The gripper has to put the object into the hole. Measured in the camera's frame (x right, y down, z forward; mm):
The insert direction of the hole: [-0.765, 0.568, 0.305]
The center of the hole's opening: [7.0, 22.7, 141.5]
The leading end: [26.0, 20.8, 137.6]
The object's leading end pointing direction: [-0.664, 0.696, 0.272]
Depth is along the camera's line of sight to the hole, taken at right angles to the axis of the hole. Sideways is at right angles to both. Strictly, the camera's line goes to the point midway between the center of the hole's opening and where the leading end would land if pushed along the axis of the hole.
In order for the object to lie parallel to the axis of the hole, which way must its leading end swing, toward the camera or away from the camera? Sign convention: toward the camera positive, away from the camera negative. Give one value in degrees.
0
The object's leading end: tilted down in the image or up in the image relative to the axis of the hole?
down
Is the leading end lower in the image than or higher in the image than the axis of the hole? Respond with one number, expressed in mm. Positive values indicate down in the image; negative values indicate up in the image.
9.3
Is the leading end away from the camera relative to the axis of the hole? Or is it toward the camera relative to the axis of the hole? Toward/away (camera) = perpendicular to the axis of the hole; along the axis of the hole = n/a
away
